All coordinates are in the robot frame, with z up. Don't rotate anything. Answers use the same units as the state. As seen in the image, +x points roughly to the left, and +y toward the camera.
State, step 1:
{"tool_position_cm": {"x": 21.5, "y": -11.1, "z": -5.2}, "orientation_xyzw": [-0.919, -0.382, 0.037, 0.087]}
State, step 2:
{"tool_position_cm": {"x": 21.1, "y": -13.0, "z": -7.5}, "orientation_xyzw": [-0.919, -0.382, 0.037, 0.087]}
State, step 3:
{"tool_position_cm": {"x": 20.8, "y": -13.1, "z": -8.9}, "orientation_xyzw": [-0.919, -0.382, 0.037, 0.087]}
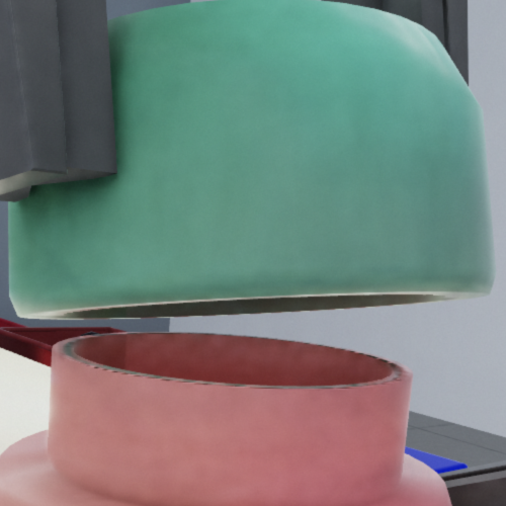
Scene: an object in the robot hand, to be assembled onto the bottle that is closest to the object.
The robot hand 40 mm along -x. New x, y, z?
{"x": 16.8, "y": -13.1, "z": -8.9}

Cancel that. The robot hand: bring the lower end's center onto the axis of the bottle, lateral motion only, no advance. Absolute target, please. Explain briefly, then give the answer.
Now at {"x": 20.8, "y": -13.1, "z": -8.9}
Move by {"x": 0.3, "y": -0.2, "z": 0.0}
x: 20.8 + 0.3 = 21.1
y: -13.1 - 0.2 = -13.3
z: -8.9 + 0.0 = -8.9
Final answer: {"x": 21.1, "y": -13.3, "z": -8.9}
